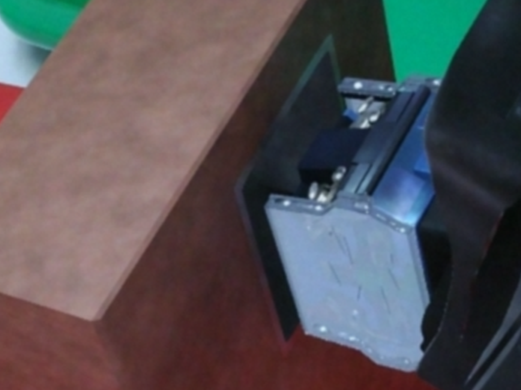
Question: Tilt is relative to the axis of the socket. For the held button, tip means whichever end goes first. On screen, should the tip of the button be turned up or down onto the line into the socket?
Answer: up
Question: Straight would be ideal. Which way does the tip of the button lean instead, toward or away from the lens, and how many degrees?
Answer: Away from the lens, 2°
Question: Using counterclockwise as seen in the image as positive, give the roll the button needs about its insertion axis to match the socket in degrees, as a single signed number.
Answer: 2
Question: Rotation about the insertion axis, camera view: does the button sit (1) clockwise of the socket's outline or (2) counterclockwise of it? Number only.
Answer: 1
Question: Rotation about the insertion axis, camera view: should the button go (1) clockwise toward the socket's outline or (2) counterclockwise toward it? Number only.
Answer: 2
